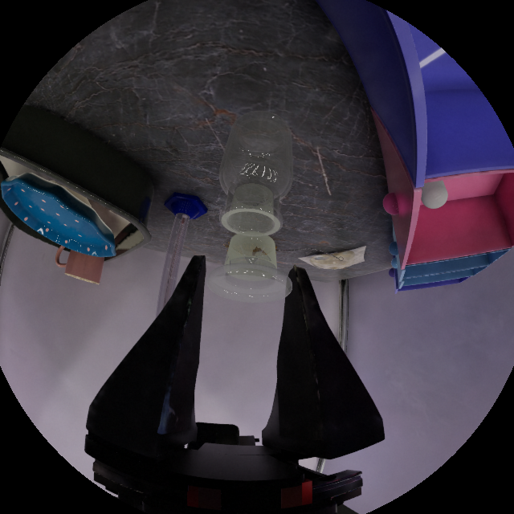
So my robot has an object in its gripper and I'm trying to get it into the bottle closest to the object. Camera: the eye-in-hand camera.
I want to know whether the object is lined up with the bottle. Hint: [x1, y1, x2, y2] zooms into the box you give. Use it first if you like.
[190, 180, 330, 320]
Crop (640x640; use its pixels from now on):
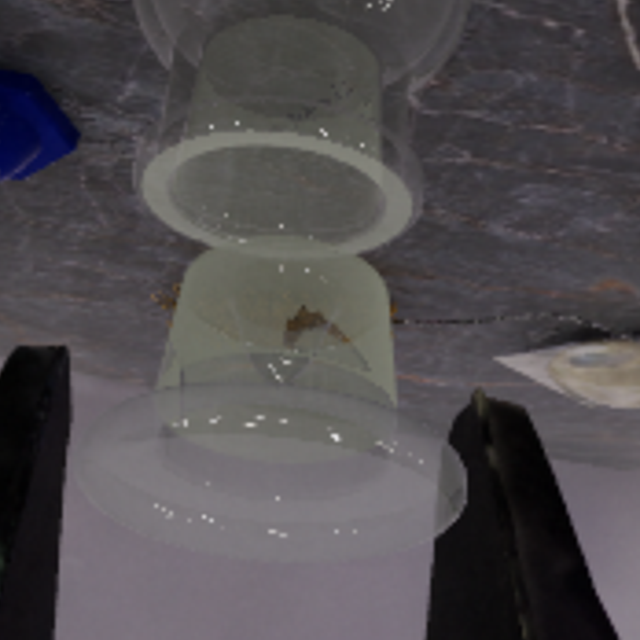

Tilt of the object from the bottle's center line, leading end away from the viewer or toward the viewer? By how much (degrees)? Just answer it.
away, 12.2°

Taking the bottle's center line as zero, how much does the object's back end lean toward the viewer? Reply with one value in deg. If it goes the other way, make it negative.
12.2

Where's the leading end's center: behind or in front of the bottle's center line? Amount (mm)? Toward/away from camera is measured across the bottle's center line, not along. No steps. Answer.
in front, 2.8 mm

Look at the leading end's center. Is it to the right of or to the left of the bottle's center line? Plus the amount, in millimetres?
right, 2.1 mm

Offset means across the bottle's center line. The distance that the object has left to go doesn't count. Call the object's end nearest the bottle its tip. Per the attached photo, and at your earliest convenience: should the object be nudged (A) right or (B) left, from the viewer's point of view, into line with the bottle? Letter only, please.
B

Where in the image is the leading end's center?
(285, 298)

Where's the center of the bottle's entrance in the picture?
(275, 202)

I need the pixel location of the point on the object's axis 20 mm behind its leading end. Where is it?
(270, 470)

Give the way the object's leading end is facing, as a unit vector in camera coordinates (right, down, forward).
[0.06, -0.86, 0.50]

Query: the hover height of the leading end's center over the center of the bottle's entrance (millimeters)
12.9 mm

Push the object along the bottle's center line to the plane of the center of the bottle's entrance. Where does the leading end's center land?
(295, 193)

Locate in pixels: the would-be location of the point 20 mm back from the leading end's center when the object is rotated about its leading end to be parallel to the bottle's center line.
(267, 481)

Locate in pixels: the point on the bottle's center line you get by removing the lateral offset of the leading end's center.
(264, 305)
